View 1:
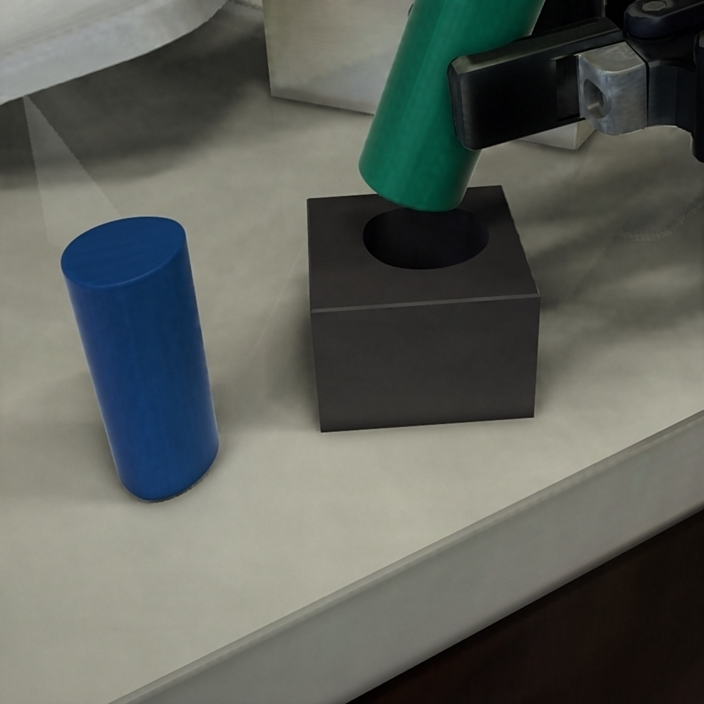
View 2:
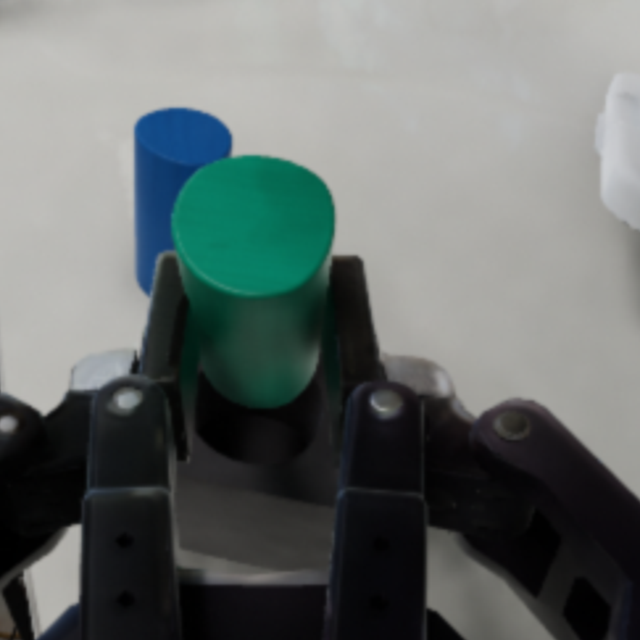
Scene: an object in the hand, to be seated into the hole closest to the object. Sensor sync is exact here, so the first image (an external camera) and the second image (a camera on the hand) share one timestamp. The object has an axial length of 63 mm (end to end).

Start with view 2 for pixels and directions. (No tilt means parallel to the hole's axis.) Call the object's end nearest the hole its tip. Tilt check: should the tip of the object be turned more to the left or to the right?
left

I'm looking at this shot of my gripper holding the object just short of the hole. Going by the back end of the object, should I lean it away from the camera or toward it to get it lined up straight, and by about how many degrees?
Away from the camera, 20°

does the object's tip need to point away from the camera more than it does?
no

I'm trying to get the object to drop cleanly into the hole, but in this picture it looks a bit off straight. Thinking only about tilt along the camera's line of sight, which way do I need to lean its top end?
Away from the camera

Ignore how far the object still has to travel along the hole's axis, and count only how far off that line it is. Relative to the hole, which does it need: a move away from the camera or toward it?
toward

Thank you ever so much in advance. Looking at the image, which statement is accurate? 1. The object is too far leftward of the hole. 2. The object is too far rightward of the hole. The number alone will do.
1

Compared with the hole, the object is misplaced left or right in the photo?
Left
